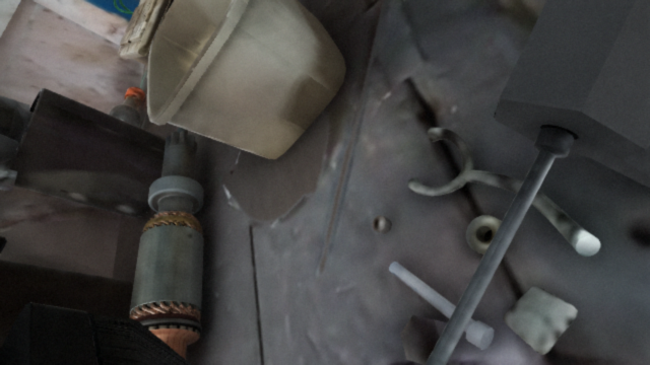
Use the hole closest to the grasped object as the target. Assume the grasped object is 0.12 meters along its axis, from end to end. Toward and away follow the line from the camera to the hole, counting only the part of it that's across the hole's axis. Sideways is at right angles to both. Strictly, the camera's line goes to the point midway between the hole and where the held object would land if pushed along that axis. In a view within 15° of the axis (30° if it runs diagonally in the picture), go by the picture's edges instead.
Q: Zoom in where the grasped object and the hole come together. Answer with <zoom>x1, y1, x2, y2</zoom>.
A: <zoom>460, 110, 610, 260</zoom>
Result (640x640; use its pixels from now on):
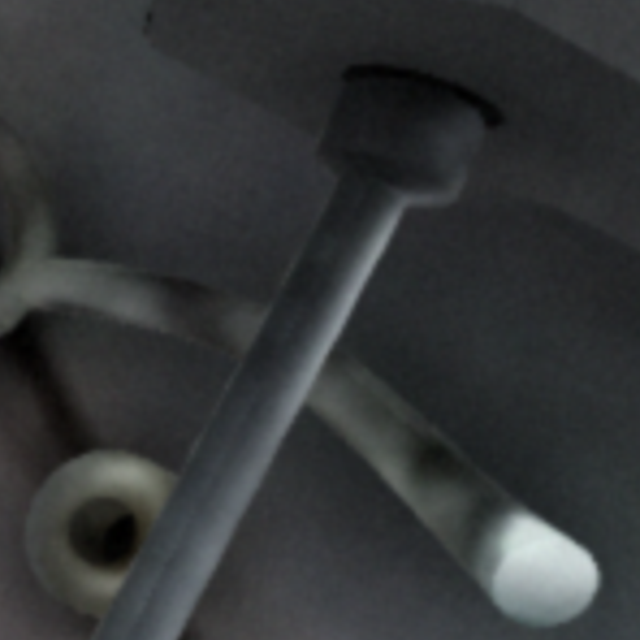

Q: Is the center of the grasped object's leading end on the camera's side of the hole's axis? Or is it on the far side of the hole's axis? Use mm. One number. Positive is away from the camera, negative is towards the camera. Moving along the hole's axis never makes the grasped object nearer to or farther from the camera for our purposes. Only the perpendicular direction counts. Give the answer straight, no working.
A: -0.6

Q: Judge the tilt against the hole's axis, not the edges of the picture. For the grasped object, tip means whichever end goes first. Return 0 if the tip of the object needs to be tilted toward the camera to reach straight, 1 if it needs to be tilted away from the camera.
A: 0

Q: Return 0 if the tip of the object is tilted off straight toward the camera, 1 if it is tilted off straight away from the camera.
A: 1
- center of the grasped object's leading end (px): (413, 106)
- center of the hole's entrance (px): (421, 97)
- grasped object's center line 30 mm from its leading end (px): (165, 584)
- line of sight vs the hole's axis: 73°
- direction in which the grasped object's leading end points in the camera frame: [0.48, -0.87, 0.06]
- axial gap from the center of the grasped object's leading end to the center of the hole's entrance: 0.8 mm
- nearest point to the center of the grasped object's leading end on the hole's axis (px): (414, 110)
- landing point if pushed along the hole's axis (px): (420, 93)
